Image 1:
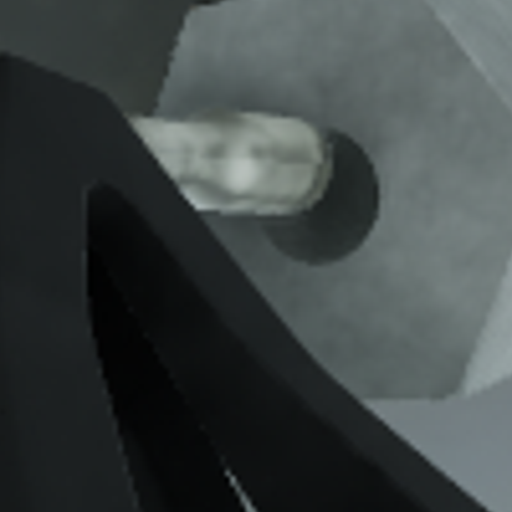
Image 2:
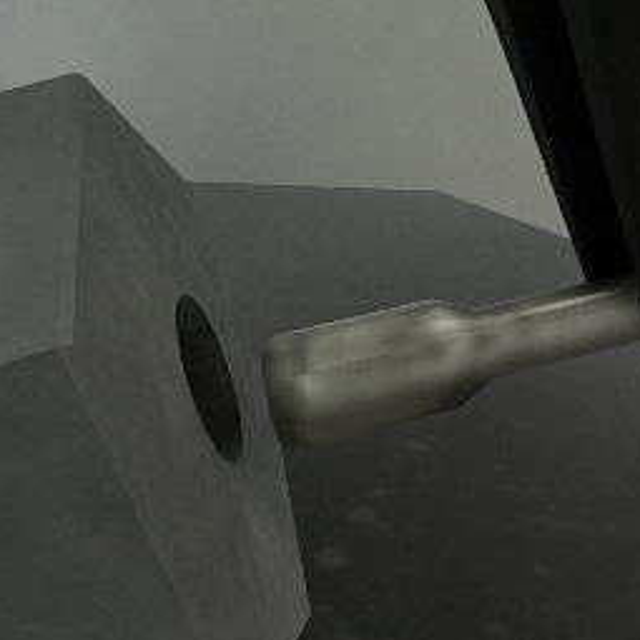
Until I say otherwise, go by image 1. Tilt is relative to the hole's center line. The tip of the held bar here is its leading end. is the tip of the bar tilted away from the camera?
no
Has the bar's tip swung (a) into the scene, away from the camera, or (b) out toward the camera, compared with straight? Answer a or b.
b
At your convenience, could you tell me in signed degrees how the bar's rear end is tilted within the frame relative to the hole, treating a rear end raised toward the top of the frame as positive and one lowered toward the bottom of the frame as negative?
+5.6°
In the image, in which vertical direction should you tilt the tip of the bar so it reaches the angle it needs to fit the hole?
Up
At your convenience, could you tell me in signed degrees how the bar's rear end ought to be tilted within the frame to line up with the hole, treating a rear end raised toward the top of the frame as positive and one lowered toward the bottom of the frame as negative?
-5.6°
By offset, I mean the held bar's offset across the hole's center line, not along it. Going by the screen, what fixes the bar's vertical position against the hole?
Bring it lower
